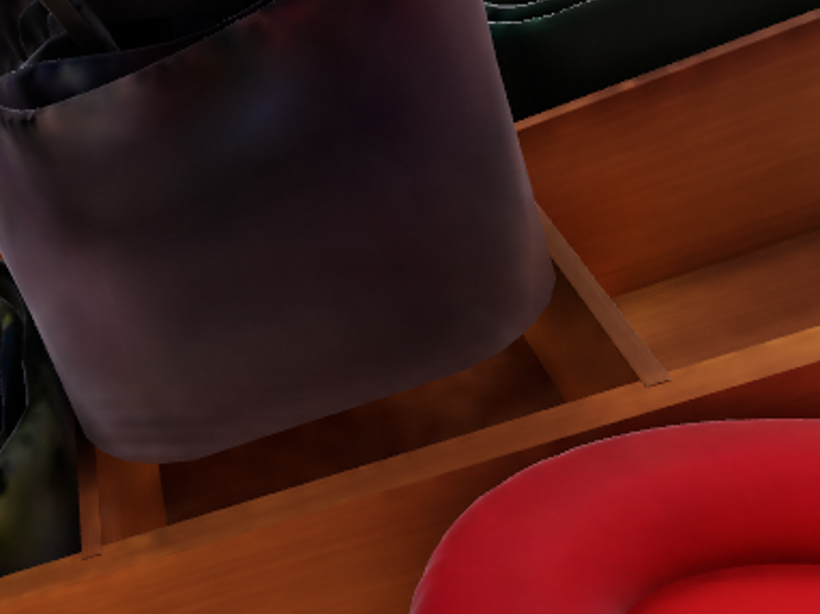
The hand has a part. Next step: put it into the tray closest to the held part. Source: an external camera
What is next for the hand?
Shift the part 1.2 mm right and 8.0 mm closer to the camera. Then guide it straight in.
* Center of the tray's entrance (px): (304, 327)
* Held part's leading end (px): (286, 298)
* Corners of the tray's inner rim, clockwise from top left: (82, 292), (472, 148), (641, 380), (100, 546)
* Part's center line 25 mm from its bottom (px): (240, 183)
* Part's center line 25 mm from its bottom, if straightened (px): (243, 183)
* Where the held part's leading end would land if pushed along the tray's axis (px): (289, 307)
